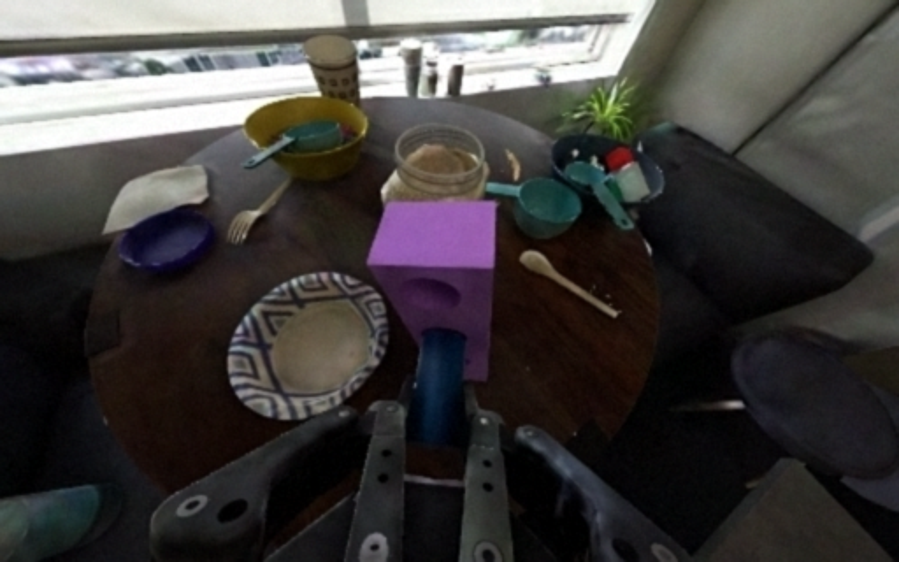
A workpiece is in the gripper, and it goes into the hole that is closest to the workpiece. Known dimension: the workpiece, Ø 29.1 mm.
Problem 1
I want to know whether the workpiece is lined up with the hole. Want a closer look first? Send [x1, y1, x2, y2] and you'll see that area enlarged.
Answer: [360, 260, 540, 440]
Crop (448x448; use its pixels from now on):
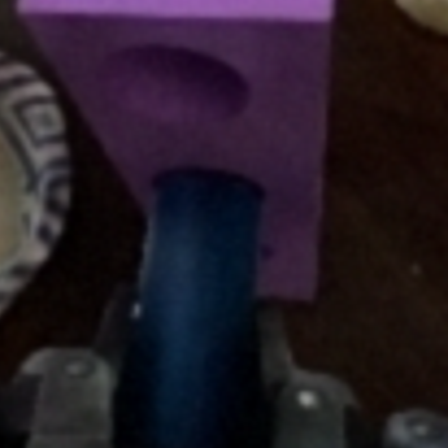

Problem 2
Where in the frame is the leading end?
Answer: (208, 200)

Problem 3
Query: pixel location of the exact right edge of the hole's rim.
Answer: (265, 197)

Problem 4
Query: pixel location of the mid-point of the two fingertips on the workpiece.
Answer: (192, 326)

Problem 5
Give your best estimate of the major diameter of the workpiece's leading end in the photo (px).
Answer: 108

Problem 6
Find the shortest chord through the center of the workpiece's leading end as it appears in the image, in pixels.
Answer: 47

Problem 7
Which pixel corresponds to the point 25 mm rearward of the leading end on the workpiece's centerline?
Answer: (197, 294)

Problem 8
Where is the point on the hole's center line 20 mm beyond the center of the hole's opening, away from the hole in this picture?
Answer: (198, 264)

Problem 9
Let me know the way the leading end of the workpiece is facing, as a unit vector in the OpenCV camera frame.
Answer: [0.10, -0.78, 0.62]

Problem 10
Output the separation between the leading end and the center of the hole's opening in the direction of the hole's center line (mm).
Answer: 3.0

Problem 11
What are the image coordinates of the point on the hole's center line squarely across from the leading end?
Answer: (206, 200)

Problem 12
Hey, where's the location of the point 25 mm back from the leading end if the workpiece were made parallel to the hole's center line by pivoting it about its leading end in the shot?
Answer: (196, 297)

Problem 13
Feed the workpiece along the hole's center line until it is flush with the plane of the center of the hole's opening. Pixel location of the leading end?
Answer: (210, 189)

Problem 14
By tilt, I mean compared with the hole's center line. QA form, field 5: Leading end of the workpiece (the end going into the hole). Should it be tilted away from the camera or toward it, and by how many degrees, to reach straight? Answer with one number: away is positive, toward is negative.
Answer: -6.5°

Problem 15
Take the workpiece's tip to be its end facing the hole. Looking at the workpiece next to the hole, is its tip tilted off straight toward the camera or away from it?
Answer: Its tip is tilted off away from the camera.

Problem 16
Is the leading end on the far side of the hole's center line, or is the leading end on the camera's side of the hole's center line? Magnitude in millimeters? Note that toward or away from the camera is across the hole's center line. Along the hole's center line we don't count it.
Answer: Hard to tell from this view: probably between 11.0 mm to the camera's side and 4.0 mm to the far side. I'd look again from closer, or from another side.

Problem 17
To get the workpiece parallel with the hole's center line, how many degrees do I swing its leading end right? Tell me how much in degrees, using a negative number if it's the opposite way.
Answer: 0.5

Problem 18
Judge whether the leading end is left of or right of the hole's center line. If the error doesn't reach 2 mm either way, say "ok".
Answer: ok
